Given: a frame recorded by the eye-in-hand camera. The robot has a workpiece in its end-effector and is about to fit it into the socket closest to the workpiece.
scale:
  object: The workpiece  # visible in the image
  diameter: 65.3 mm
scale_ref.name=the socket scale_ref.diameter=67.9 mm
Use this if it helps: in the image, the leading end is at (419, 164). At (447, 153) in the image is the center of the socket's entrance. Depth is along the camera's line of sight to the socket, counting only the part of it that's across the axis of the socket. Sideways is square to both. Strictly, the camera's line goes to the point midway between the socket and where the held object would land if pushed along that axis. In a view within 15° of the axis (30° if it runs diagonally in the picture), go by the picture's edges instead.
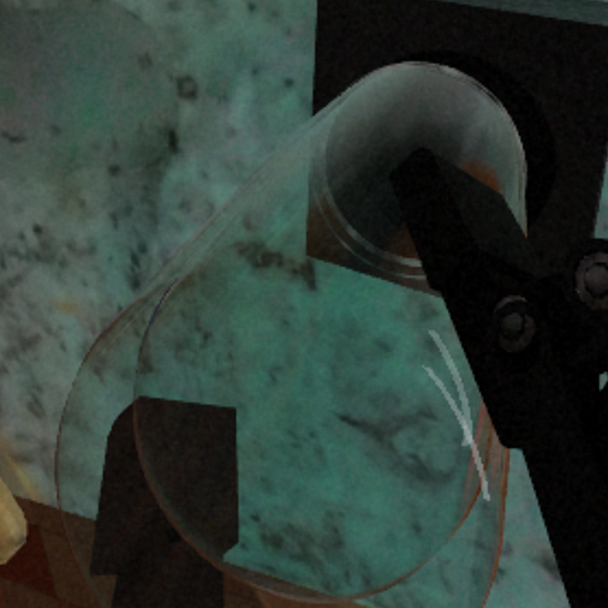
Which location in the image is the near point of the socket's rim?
(505, 71)
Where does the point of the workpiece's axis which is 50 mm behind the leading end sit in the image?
(383, 241)
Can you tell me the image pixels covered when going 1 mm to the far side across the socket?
2.8
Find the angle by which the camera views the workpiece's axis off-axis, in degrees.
21°
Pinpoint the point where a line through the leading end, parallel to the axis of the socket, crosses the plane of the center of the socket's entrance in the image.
(426, 154)
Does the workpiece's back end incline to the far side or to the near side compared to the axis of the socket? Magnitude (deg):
Near side, 12°
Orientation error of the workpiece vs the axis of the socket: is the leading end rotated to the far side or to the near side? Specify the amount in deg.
Far side, 12°
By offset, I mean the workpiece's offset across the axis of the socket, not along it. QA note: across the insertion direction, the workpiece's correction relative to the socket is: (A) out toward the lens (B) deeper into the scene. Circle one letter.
A
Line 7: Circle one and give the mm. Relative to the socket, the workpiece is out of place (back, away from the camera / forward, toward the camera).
Back, away from the camera, 5 mm
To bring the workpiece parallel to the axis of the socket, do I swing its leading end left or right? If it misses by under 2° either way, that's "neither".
Right
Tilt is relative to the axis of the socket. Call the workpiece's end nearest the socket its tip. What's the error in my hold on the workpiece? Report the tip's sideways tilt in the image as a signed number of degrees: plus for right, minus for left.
-5°
